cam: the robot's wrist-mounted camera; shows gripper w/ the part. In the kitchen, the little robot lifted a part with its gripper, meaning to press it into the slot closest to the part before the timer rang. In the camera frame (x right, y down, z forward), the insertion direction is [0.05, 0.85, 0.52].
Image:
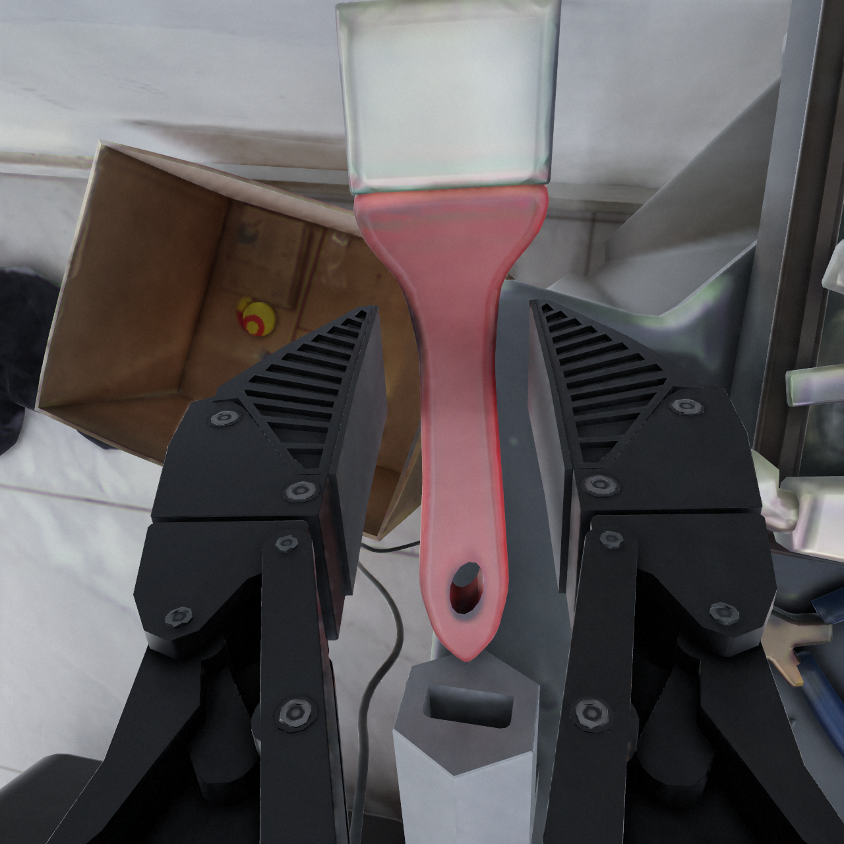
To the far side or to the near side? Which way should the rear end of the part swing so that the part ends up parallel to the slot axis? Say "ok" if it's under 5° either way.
ok
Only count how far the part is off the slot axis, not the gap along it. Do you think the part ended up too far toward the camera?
No
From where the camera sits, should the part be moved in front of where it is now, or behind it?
in front
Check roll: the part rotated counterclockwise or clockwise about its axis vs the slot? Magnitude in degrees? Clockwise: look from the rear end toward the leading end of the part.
11° counterclockwise
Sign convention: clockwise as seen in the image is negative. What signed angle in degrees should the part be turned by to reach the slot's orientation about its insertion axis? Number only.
-11
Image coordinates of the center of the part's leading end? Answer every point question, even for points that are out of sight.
(466, 651)
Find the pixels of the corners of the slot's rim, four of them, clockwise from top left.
(428, 683), (514, 696), (509, 730), (420, 716)
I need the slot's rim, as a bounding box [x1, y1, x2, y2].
[420, 683, 514, 730]
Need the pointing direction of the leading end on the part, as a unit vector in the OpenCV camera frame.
[0.05, 0.85, 0.52]
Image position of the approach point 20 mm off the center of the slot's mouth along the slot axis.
(466, 658)
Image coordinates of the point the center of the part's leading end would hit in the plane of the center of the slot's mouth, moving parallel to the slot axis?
(466, 673)
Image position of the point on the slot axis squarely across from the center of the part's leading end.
(467, 684)
